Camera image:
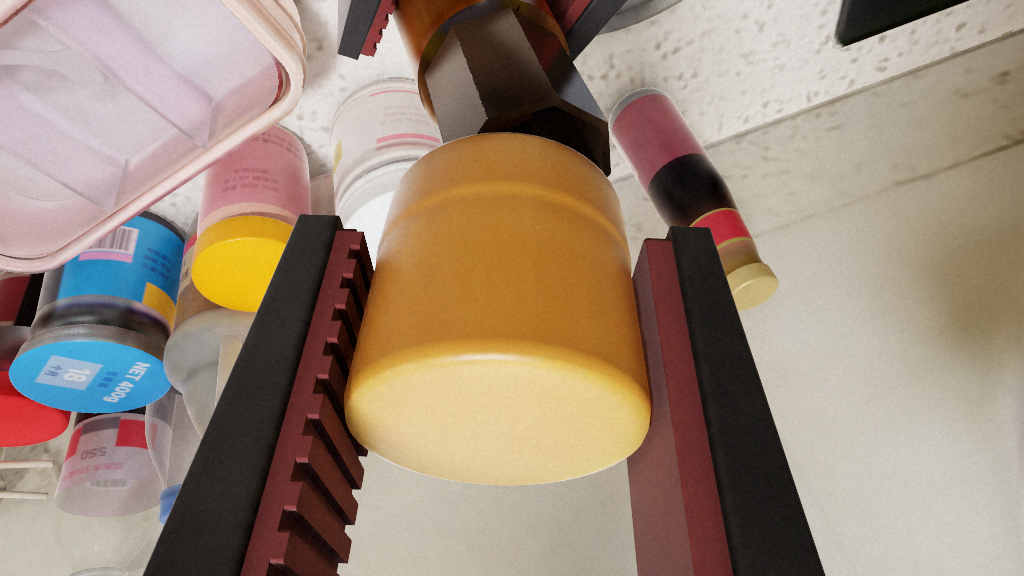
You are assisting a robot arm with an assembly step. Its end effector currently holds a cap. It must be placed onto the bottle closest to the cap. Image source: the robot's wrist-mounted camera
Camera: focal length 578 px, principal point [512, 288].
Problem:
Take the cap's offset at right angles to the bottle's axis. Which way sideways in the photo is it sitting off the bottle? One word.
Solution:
left
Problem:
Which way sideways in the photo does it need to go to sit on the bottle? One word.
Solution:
right
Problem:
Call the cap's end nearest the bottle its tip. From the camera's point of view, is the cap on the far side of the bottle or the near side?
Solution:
The near side
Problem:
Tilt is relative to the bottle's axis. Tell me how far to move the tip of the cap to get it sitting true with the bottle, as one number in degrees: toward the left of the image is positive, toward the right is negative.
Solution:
15°
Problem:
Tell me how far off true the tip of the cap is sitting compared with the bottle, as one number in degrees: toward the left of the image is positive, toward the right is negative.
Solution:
-15°
